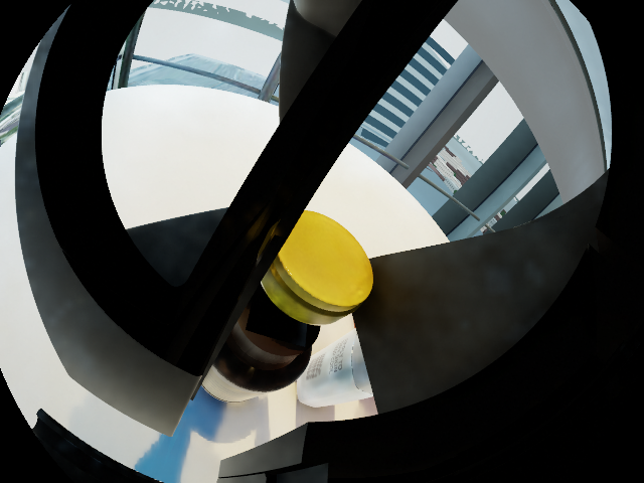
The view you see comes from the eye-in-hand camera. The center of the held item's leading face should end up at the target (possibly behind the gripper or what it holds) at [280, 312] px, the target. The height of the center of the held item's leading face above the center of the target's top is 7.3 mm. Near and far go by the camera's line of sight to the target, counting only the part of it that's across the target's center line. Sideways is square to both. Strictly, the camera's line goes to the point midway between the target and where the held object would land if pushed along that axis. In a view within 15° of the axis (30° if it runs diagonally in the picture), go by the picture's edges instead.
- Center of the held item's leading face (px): (308, 274)
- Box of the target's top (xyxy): [235, 273, 321, 356]
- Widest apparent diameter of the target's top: 91 px
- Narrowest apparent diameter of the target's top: 75 px
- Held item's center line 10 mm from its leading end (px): (322, 259)
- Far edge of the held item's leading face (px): (329, 249)
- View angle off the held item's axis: 45°
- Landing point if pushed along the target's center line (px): (300, 284)
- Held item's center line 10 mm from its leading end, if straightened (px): (321, 258)
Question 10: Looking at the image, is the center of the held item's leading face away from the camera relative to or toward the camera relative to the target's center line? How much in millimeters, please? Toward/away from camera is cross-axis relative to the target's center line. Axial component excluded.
Away, 15.8 mm
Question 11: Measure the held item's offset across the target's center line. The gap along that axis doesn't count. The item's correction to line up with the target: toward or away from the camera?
Toward
